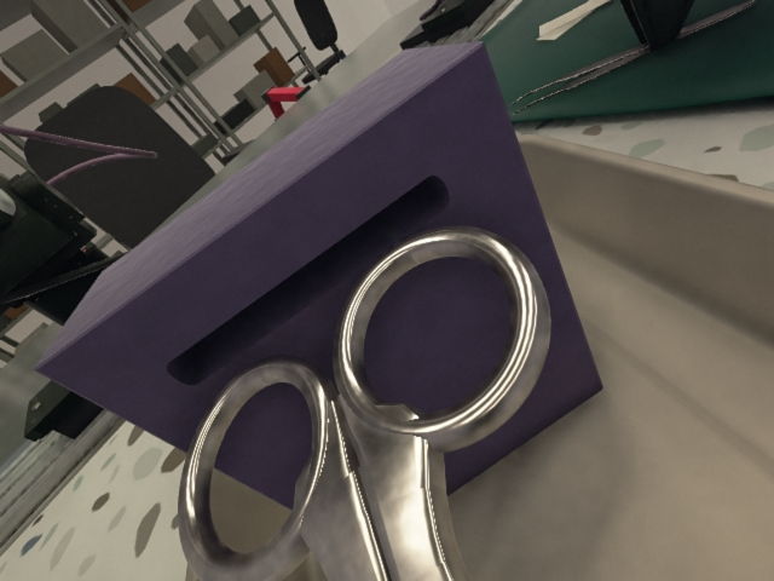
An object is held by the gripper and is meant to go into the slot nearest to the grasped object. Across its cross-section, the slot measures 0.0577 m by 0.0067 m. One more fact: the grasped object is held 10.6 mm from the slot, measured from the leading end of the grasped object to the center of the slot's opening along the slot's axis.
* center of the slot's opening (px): [308, 284]

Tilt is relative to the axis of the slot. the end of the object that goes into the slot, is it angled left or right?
left

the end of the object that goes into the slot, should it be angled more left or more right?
right
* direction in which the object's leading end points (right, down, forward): [-0.35, -0.61, 0.71]
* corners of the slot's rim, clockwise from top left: [160, 368], [437, 170], [454, 202], [190, 389]

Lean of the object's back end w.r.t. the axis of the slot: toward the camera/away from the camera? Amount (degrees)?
away, 10 degrees
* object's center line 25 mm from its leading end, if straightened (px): [350, 457]
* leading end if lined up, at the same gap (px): [317, 317]
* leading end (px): [314, 317]
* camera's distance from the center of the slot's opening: 6.8 cm

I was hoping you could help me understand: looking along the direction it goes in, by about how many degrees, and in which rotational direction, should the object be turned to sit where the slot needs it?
7° clockwise

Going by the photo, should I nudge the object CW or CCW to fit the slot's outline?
Nudge it 7° CW.
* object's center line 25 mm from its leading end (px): [366, 476]
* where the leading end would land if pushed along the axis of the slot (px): [305, 284]

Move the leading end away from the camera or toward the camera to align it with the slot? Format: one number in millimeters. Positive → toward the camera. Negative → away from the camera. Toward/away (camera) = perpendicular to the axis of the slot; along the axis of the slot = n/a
-0.2

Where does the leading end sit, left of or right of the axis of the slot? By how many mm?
left, 0.5 mm
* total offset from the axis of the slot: 0.5 mm
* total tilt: 10 degrees
